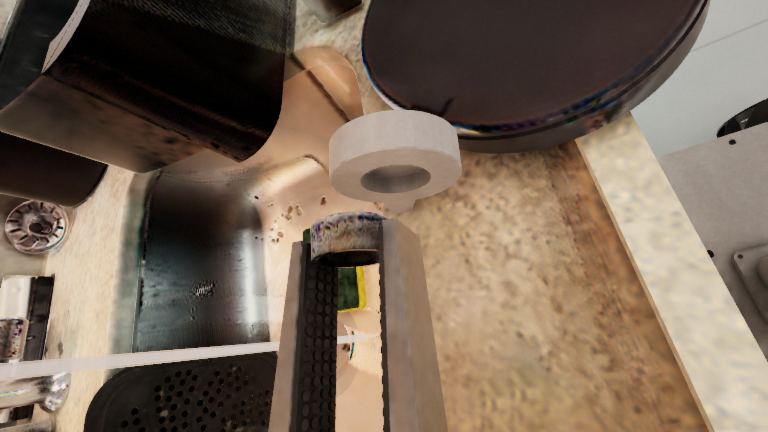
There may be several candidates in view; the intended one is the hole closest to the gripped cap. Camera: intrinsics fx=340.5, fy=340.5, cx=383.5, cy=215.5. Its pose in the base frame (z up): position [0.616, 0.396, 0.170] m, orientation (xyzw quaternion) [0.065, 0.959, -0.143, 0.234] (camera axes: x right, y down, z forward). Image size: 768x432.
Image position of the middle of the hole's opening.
(395, 180)
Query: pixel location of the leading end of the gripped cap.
(350, 223)
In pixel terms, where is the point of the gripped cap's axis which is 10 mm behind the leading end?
(352, 249)
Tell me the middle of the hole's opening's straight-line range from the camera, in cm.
14.9 cm
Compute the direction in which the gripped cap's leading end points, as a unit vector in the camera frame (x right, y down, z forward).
[-0.09, -0.95, 0.29]
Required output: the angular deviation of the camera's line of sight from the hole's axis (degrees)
66°
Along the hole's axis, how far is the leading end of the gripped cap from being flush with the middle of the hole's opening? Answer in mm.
23.0 mm
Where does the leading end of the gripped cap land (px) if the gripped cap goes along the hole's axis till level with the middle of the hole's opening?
(349, 166)
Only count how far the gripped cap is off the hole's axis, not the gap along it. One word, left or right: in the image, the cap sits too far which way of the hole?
left
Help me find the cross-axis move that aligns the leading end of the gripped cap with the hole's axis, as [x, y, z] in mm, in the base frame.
[-9.2, 0.0, -22.5]
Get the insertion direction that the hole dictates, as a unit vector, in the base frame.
[0.00, -1.00, 0.00]
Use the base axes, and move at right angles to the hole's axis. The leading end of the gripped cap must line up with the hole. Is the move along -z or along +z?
-z
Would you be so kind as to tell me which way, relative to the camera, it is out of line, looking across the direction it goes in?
Toward the camera
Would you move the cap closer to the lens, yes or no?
No
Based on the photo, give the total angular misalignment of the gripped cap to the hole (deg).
2°
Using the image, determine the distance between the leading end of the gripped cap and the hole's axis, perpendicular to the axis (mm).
24.3 mm
